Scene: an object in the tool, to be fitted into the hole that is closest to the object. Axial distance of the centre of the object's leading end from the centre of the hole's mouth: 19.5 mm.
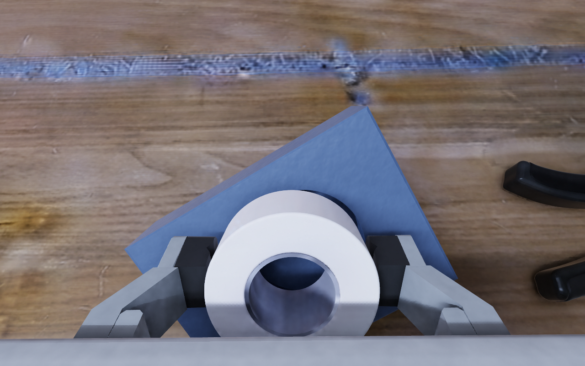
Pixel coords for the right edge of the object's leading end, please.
(363, 254)
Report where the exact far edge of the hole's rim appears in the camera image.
(306, 307)
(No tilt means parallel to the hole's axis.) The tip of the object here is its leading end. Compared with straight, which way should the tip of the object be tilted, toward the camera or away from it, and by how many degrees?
Away from the camera, 2°
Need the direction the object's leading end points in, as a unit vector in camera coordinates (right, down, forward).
[0.00, -0.25, 0.97]
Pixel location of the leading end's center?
(292, 258)
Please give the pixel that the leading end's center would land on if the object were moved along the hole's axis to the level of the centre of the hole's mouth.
(291, 238)
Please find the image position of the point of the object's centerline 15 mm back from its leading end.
(292, 279)
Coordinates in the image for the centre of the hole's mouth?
(302, 251)
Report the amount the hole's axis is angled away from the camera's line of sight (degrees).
24
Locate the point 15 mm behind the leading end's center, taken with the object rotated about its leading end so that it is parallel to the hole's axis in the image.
(292, 278)
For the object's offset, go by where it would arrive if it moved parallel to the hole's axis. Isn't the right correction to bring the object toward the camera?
No
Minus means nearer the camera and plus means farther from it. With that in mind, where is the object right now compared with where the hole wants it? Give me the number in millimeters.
-5.9 mm
